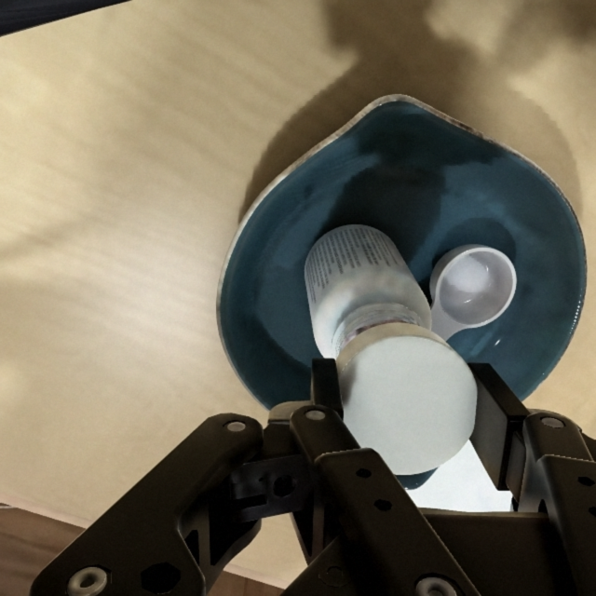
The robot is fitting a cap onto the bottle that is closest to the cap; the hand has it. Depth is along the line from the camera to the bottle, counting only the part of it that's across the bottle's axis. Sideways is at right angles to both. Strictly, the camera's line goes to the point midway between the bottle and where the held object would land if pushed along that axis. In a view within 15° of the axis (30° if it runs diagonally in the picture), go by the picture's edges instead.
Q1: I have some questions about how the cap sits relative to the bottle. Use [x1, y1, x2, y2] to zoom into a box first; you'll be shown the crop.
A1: [240, 220, 540, 520]
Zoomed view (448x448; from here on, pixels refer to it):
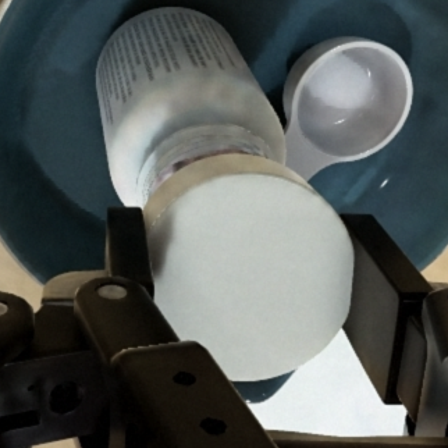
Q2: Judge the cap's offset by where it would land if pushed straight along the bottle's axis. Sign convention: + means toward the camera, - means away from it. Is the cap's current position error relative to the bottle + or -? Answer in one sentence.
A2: The error is +.
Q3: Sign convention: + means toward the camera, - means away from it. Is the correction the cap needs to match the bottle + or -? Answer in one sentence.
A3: The correction is -.
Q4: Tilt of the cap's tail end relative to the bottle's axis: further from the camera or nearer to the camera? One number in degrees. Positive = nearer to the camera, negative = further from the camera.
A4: 19
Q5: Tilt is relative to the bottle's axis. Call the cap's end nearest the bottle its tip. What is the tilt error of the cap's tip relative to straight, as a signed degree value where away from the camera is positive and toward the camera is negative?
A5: +19°
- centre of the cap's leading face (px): (232, 251)
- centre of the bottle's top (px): (217, 211)
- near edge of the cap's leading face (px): (197, 160)
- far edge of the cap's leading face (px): (266, 340)
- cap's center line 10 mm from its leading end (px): (240, 267)
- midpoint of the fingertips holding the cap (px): (232, 248)
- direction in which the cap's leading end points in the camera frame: [0.02, -0.15, 0.99]
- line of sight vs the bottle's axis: 37°
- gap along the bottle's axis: 28.0 mm
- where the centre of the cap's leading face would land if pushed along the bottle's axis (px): (207, 183)
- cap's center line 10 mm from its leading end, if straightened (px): (243, 281)
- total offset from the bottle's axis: 9.2 mm
